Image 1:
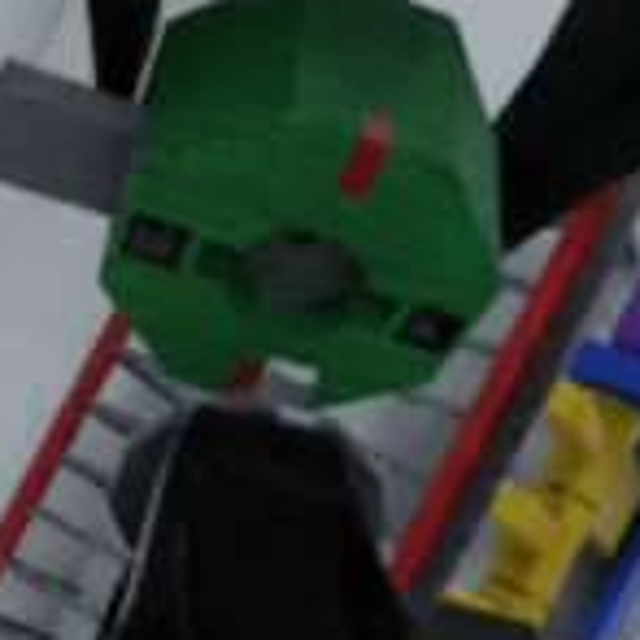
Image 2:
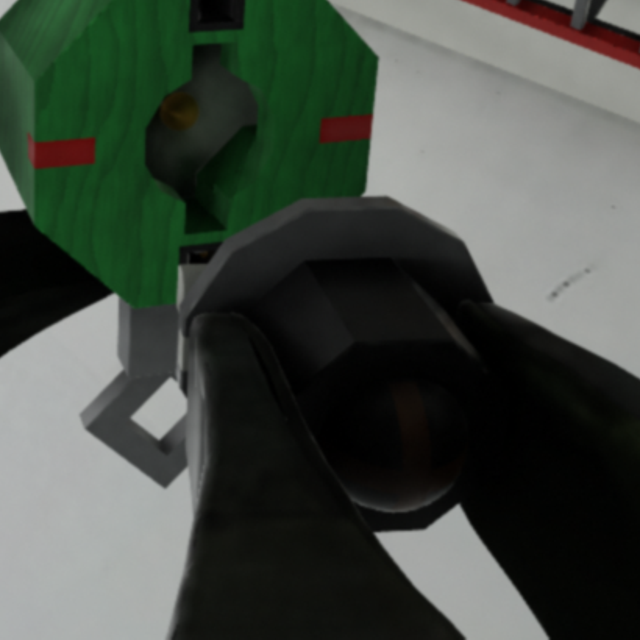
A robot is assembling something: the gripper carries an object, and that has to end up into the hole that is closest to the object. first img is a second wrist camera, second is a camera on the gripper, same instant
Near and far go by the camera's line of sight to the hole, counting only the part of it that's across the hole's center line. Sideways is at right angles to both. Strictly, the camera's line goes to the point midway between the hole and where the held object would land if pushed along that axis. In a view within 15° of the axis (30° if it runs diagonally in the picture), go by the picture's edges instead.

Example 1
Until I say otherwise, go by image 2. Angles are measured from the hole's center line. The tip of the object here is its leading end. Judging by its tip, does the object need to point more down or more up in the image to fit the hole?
down
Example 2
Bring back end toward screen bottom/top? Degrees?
Toward screen top, 9°
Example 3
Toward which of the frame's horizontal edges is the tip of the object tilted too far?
Toward the top edge
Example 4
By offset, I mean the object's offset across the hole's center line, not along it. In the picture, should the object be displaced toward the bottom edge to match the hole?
No
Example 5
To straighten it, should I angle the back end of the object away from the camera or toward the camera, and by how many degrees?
Away from the camera, 4 degrees
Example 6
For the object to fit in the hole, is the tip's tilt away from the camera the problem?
Yes
